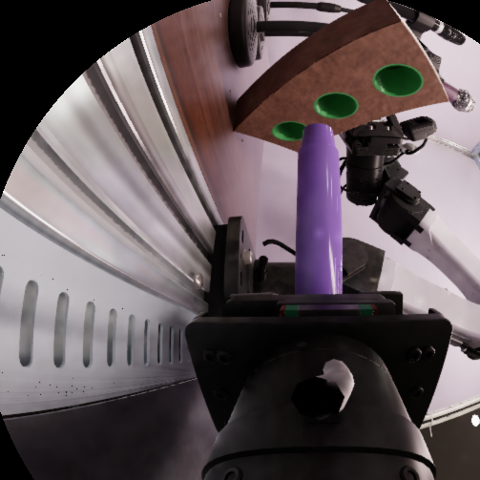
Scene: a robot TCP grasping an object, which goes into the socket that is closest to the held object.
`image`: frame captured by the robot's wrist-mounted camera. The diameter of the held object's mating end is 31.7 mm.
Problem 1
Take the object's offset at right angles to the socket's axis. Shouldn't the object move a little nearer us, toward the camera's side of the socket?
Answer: No
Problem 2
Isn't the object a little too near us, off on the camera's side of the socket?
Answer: Yes
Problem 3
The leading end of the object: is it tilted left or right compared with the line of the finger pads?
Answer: right
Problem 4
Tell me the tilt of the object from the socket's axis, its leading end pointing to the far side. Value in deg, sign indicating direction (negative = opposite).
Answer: 1
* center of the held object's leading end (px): (317, 130)
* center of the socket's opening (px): (336, 106)
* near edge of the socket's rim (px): (335, 93)
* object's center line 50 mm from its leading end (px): (318, 182)
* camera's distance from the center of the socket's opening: 22.7 cm
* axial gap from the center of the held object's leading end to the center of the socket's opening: 37.6 mm
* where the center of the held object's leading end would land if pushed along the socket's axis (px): (316, 100)
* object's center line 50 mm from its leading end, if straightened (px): (319, 183)
